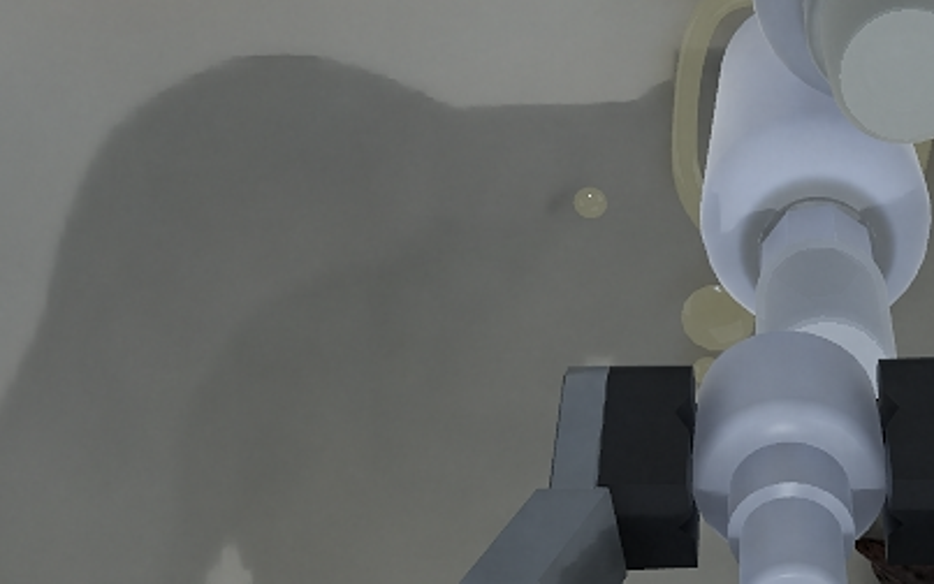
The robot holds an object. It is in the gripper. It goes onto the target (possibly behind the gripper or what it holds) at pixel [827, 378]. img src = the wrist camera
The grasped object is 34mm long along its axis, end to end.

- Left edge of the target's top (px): (759, 380)
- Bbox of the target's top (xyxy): [761, 319, 893, 436]
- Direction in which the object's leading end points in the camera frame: [0.04, -0.36, 0.93]
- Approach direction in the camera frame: [0.06, -0.31, 0.95]
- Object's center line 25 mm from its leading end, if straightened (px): (788, 538)
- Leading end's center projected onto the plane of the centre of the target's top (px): (786, 400)
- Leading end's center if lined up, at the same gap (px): (828, 386)
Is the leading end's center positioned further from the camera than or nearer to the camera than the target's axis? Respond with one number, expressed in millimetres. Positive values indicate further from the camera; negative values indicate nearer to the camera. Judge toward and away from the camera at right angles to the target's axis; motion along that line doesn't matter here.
+2.9
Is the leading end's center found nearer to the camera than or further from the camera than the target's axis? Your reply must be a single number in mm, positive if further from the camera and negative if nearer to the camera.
+2.9
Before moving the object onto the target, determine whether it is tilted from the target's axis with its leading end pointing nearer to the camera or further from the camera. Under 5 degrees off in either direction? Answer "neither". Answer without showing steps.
neither
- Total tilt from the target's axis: 3 degrees
